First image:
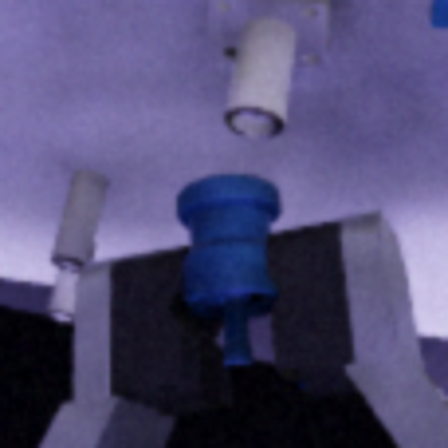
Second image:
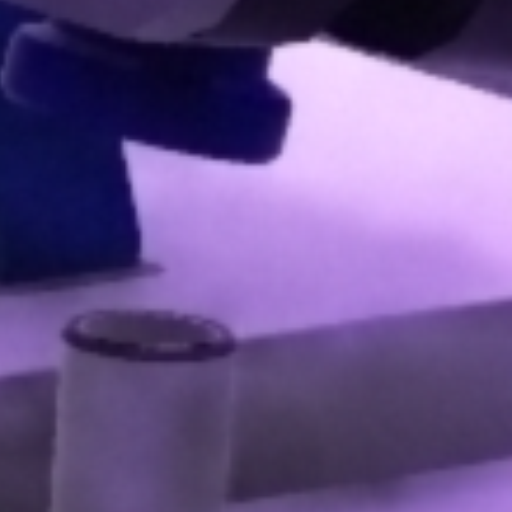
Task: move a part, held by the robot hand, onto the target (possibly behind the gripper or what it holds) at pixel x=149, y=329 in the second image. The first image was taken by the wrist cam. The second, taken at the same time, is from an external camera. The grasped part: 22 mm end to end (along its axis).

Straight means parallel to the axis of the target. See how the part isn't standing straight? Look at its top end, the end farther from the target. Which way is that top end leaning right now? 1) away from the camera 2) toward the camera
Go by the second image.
1
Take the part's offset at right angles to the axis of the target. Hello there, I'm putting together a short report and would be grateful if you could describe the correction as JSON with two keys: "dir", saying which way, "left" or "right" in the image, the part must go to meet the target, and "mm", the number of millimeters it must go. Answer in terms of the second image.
{"dir": "right", "mm": 1.2}
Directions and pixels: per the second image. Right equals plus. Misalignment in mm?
-1.2 mm
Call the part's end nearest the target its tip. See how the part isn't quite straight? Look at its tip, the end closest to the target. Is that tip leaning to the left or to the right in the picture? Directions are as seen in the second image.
Left
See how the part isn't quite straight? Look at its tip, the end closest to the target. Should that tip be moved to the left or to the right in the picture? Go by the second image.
Right
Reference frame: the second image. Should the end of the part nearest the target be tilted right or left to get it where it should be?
right
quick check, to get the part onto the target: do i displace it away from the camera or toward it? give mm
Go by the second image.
away from the camera, 1.7 mm
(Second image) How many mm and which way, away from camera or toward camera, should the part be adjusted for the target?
1.7 mm away from the camera.
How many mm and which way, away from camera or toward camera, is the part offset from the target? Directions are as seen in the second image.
1.7 mm toward the camera.
